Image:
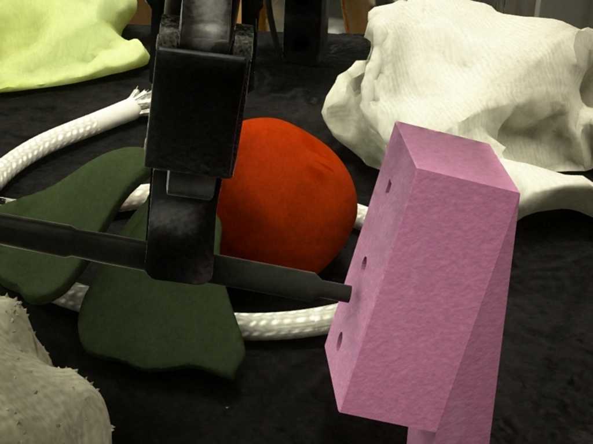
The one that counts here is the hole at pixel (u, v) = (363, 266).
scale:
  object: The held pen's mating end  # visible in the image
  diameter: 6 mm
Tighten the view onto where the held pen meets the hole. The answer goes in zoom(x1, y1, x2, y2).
zoom(240, 230, 380, 370)
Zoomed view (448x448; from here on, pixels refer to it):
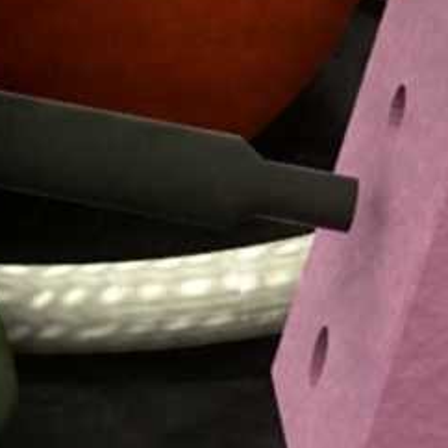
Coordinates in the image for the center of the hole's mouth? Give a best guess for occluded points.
[395, 116]
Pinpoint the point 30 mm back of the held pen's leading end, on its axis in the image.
[74, 153]
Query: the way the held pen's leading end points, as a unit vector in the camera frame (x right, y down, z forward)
[0.98, 0.19, 0.11]
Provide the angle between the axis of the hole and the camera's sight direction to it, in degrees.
77°
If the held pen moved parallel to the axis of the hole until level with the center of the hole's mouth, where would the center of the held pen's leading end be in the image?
[376, 211]
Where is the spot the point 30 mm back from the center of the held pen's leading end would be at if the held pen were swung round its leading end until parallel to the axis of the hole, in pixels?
[79, 144]
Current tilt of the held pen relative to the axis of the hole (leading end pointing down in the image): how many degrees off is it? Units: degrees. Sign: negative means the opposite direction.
-2
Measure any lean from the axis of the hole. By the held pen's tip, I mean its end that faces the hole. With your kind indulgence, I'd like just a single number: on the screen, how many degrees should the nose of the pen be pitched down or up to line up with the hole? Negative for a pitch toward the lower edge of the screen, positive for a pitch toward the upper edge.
-2°
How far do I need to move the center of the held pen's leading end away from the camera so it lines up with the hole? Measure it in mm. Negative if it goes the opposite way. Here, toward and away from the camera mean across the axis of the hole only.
+1.0
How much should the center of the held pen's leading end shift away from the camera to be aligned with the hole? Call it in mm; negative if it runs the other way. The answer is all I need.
+1.0
